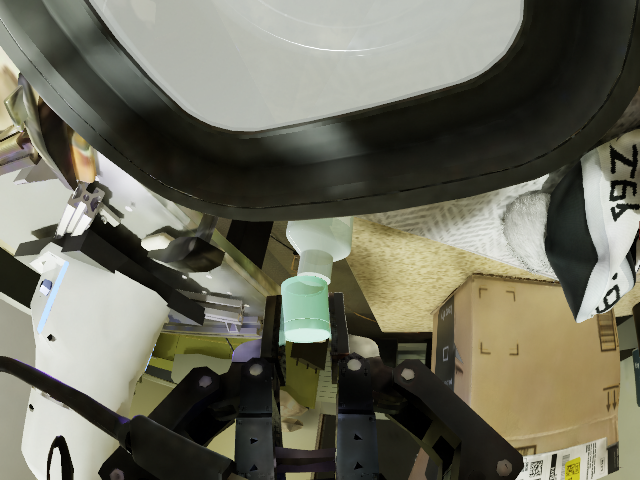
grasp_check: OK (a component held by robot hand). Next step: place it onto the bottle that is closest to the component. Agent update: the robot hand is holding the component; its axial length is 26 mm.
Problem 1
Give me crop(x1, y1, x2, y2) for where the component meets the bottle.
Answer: crop(230, 240, 360, 370)
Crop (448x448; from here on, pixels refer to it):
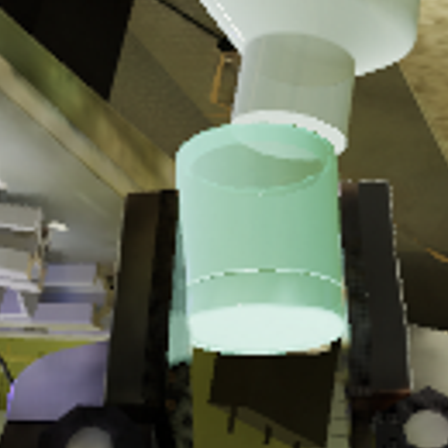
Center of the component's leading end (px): [256, 157]
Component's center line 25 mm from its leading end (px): [262, 328]
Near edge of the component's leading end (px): [260, 120]
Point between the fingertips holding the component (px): [259, 238]
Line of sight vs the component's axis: 64 deg
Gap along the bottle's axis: 7.5 mm
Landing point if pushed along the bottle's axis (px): [264, 109]

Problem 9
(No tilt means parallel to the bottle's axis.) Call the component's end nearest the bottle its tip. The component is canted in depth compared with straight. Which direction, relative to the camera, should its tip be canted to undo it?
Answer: Toward the camera

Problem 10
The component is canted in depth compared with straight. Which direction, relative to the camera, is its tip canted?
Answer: Away from the camera

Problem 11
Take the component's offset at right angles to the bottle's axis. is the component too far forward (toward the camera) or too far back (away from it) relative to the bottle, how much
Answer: too far forward, 8.4 mm

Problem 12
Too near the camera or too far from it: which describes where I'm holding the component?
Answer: Too near the camera.

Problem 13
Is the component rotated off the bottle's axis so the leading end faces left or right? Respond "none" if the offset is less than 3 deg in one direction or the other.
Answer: Left

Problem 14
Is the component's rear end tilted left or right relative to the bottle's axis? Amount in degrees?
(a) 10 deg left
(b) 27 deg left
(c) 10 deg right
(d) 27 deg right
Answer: c
